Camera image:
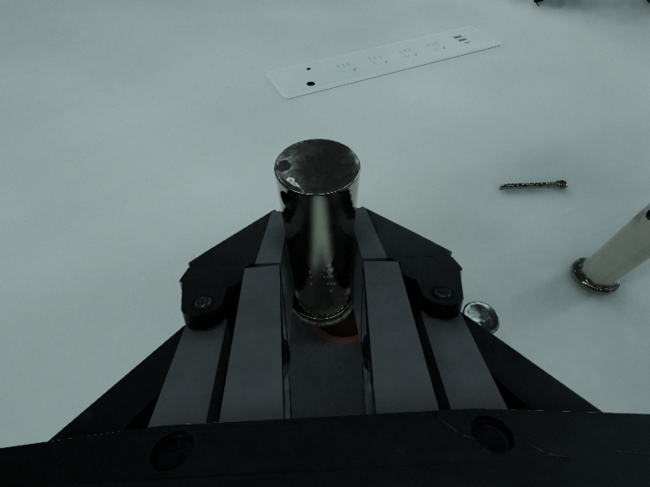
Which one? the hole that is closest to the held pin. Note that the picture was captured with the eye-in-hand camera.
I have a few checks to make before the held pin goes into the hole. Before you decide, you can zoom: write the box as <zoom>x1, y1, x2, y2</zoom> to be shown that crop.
<zoom>130, 100, 450, 420</zoom>
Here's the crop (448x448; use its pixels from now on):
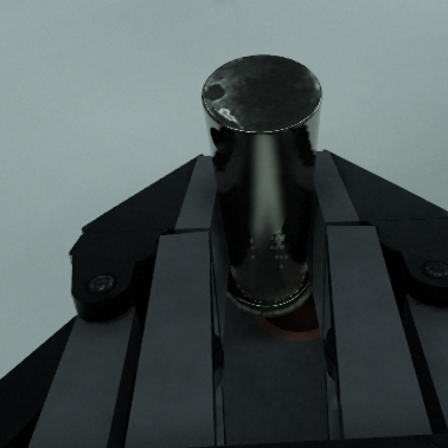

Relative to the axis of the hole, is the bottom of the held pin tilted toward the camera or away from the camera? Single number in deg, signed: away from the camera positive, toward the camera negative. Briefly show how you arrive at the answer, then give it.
Bottom at (268, 274)
50 mm back along its center line: (264, 151)
If it were straight, that would be at (265, 149)
The difference has a component of 1.3 px toward the camera
At about 3.89 px/mm, that's 1.3 / 3.89 = 0.3 mm
Its upper end leans asin(0.3 / 50) = 0° that way
Final answer: 0

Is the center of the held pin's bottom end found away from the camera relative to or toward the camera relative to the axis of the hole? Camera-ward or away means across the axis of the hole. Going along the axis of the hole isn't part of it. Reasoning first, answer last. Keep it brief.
Bottom at (268, 274), hole at (297, 288)
Gap along the axis ≈ 14.7 mm
Pushed straight in, it lands at (269, 297)
Its miss has a component of 9.9 px toward the camera
Scale that way ≈ 3.03 px/mm
Offset = 9.9 / 3.03 = 3.3 mm
Final answer: Toward

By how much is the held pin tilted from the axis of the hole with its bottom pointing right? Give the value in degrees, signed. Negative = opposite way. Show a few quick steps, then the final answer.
Bottom at (268, 274)
50 mm back along its center line: (264, 151)
If it were straight, that would be at (265, 149)
The difference has a component of 0.8 px left
At about 5.31 px/mm, that's 0.8 / 5.31 = 0.2 mm
Its upper end leans asin(0.2 / 50) = 0° that way
Final answer: 0

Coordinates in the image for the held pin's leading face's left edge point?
(222, 273)

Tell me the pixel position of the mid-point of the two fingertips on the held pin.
(265, 205)

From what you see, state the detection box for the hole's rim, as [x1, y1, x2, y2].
[253, 250, 342, 331]

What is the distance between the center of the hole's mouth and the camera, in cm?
14.3 cm

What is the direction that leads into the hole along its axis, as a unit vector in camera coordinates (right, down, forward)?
[0.01, 0.60, 0.80]

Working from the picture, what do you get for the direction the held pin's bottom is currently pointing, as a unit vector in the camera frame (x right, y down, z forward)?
[0.01, 0.60, 0.80]

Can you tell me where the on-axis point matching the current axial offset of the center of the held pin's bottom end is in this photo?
(299, 265)
